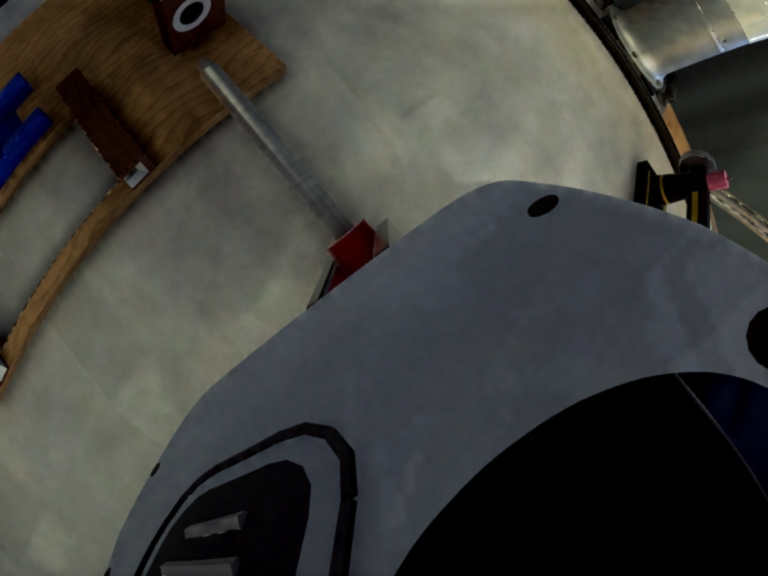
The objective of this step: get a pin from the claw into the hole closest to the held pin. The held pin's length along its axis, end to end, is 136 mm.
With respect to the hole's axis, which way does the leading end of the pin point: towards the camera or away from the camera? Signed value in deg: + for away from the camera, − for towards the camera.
0.8

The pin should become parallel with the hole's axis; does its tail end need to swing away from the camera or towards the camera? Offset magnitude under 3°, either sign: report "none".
none

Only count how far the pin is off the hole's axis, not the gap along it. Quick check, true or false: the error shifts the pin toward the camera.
True

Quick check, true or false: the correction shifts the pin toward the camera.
False
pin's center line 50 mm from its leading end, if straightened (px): (276, 135)
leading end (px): (200, 60)
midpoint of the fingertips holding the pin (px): (380, 270)
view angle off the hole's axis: 49.0°
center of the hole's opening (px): (191, 13)

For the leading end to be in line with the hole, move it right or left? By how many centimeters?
right, 1.2 cm

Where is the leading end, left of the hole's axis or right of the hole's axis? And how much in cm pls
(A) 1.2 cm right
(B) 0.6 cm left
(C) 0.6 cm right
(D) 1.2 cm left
D
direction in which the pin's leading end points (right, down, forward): [-0.62, -0.74, -0.26]
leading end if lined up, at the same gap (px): (228, 46)

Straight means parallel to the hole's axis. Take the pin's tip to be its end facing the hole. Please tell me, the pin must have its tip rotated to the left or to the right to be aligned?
To the left.

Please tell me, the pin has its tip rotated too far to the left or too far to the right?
Too far to the right.
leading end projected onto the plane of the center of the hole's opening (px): (164, 26)
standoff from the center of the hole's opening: 3.1 cm
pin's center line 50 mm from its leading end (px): (268, 141)
